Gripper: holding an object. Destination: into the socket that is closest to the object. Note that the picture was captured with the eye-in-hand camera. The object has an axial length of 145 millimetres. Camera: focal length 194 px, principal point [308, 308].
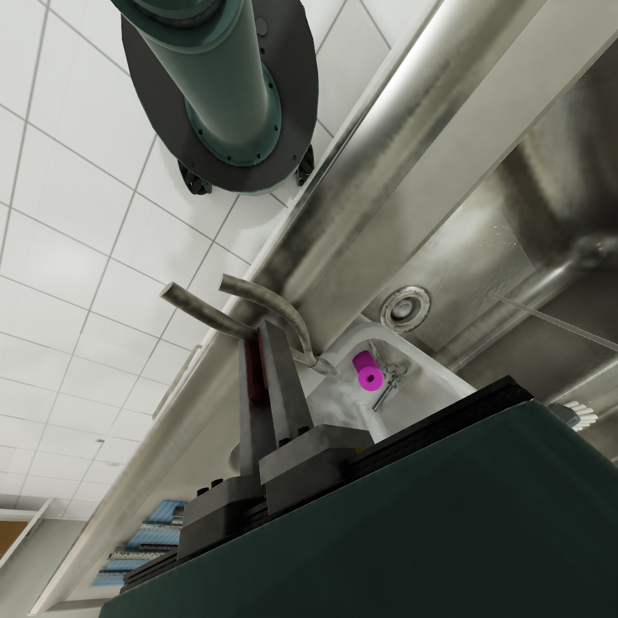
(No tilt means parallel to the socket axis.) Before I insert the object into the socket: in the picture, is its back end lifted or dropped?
Lifted
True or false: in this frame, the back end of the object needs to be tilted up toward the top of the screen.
False
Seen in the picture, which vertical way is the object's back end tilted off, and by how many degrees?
Up, 14°
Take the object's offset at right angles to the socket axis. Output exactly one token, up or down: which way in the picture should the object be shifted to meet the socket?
down
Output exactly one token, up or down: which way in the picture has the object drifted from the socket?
up
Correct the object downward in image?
Yes
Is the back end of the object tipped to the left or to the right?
left
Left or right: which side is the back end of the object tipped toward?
Left
